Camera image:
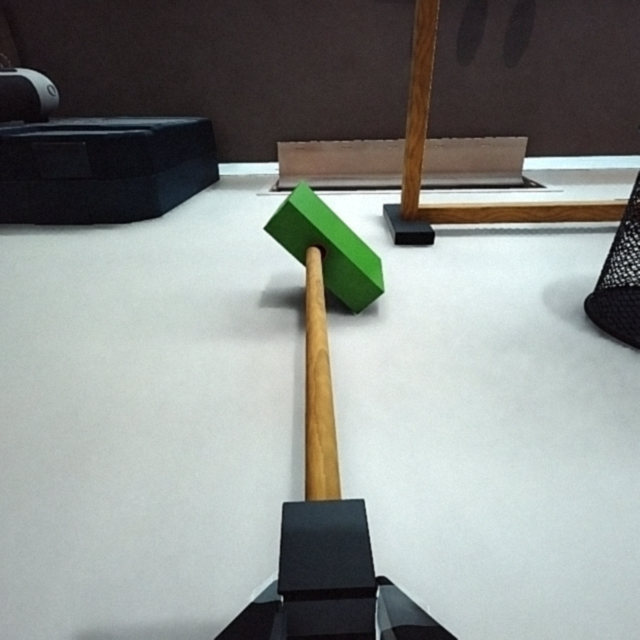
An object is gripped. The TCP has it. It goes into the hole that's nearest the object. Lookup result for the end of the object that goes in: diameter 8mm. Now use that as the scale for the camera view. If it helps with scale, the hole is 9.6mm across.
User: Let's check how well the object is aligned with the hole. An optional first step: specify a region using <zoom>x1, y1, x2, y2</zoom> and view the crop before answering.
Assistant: <zoom>270, 180, 370, 280</zoom>
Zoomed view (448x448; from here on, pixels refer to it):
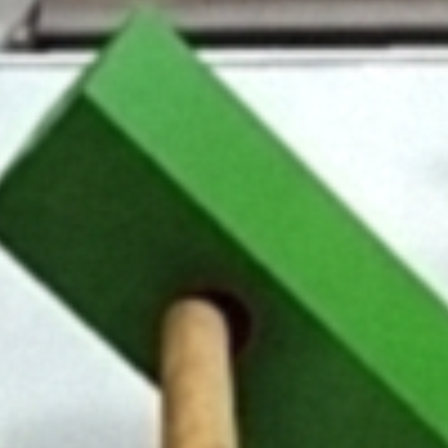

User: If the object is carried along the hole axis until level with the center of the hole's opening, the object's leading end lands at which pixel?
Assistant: (194, 324)

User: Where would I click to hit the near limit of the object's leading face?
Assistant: (202, 296)

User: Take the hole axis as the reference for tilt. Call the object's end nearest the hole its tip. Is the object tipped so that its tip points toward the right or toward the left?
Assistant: Its tip points toward the left.

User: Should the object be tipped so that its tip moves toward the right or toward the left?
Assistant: Its tip should move toward the right.

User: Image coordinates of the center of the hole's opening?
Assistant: (213, 325)

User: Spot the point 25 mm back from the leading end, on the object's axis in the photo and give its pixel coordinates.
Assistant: (196, 406)

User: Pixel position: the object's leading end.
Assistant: (193, 326)

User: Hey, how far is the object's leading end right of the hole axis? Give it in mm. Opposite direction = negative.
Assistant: -2.4

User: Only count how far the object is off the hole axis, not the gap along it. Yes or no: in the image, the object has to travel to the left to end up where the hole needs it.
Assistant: No

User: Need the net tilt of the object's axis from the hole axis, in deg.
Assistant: 7°
